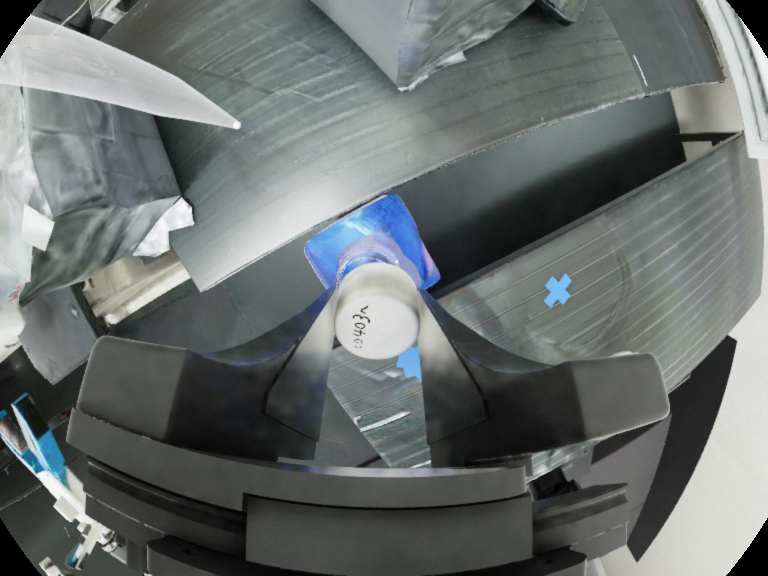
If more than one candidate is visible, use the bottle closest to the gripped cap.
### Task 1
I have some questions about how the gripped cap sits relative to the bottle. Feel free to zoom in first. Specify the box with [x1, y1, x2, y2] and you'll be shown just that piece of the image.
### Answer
[280, 200, 440, 360]
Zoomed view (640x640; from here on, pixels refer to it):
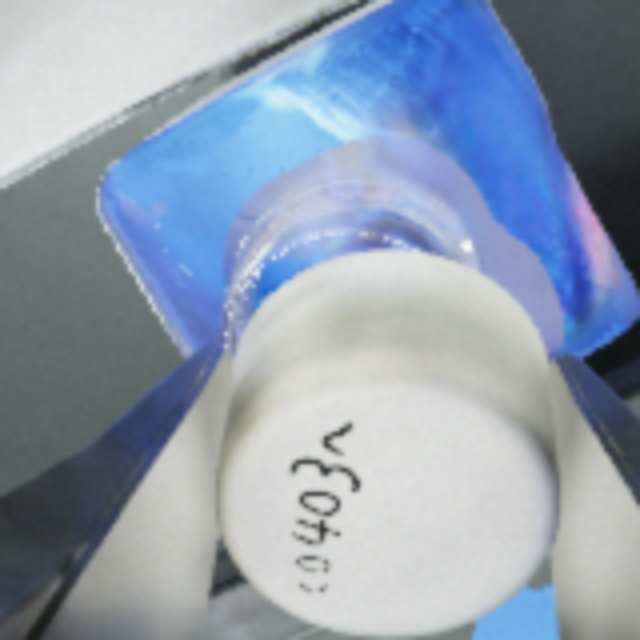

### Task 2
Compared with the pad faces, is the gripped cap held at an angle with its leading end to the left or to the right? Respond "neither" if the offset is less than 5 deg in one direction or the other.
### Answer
neither

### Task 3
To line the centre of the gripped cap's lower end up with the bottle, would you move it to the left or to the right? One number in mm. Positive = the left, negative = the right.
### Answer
6.0

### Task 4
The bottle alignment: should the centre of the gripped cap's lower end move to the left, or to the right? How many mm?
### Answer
6.0 mm left

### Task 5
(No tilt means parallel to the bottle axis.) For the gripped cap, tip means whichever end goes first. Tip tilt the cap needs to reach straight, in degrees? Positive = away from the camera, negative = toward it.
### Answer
+14°

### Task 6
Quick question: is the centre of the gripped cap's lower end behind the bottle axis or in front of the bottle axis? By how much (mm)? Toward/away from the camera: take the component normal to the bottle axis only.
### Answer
3.4 mm behind

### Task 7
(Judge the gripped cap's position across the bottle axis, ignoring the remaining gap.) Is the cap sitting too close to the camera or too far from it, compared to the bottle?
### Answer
Too far
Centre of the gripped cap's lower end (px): (391, 391)
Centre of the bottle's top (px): (345, 351)
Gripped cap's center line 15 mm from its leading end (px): (389, 462)
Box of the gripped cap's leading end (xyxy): [231, 248, 550, 515]
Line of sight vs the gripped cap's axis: 34 deg
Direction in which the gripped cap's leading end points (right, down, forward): [0.00, -0.53, 0.85]
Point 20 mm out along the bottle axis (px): (341, 403)
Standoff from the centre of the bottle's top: 5.6 mm
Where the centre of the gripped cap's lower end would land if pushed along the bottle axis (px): (390, 377)
